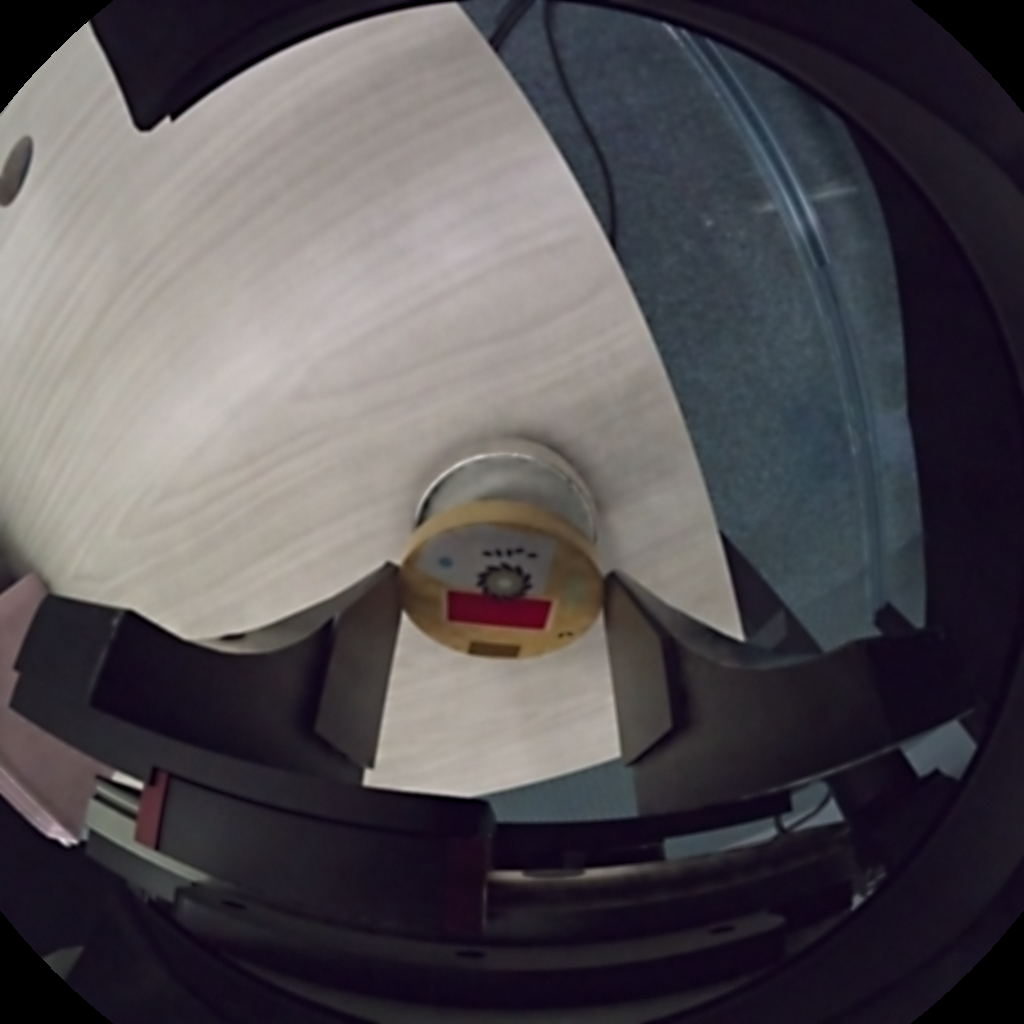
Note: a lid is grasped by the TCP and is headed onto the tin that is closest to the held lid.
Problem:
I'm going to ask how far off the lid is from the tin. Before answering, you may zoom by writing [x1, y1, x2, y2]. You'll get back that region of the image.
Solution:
[310, 370, 680, 740]
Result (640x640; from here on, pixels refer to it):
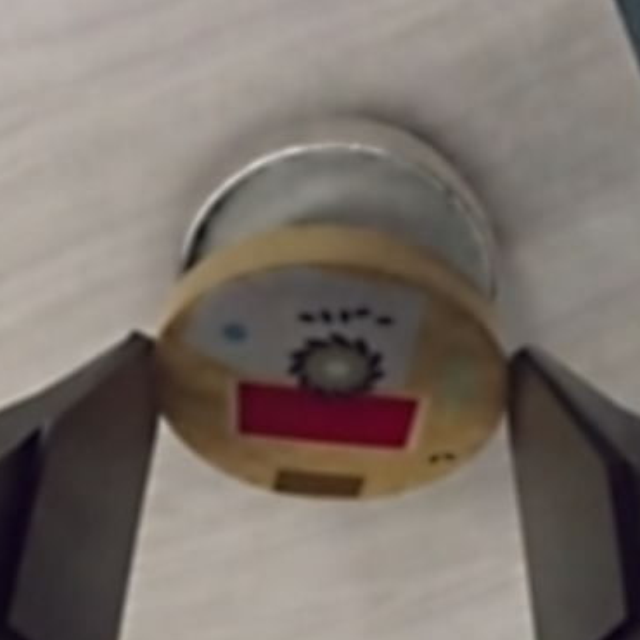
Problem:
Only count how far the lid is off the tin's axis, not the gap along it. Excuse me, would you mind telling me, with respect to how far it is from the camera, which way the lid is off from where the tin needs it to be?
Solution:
Too far from the camera
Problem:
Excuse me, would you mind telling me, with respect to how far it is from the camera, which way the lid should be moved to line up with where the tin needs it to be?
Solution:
Nearer the camera
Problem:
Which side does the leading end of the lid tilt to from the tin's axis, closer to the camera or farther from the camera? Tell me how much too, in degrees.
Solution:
Closer, 14 degrees
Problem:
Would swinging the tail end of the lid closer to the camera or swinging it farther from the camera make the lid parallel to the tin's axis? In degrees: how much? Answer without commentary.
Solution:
Closer, 14 degrees
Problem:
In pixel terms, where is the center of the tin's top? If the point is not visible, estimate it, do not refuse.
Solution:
(335, 298)
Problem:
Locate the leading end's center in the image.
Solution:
(330, 367)
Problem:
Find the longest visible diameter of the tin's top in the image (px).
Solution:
322 px
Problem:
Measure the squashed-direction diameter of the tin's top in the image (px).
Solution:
285 px
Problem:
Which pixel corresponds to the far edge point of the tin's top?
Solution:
(329, 429)
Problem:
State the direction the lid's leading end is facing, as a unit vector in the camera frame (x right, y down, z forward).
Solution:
[0.03, -0.61, 0.79]
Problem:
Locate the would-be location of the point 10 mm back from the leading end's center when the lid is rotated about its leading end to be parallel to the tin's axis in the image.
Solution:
(329, 395)
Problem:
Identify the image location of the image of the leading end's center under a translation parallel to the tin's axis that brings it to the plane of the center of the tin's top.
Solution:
(331, 339)
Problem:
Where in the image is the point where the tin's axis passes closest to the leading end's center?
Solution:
(334, 324)
